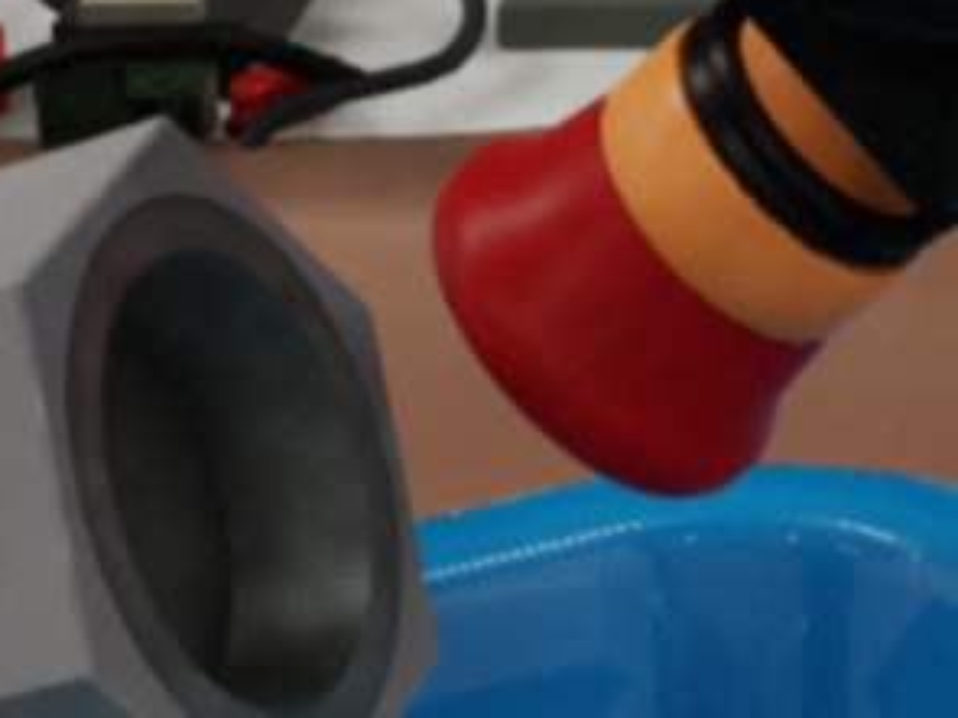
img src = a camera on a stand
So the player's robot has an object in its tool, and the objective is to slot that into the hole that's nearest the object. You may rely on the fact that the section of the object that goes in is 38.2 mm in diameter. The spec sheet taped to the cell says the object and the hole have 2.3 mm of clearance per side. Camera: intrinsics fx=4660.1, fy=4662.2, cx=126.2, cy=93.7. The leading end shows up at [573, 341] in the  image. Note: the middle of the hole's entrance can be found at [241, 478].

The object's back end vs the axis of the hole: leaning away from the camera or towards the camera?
Towards
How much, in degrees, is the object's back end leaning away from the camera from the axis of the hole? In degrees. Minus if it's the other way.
-4.9
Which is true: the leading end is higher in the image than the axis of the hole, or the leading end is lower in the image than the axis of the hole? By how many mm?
Higher, 3.9 mm
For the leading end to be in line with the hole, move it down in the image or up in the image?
Down
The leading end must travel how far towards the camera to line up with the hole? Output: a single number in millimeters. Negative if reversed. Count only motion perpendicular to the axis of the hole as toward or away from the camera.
21.8
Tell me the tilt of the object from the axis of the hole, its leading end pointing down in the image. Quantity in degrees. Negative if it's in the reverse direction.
22.0
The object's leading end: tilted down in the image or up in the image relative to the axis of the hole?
Down
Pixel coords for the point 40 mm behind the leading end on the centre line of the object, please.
[874, 78]
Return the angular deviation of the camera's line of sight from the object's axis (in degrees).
60.6 degrees
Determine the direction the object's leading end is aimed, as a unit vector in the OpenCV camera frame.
[-0.61, 0.60, 0.52]
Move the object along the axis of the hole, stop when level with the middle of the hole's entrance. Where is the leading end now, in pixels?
[346, 405]
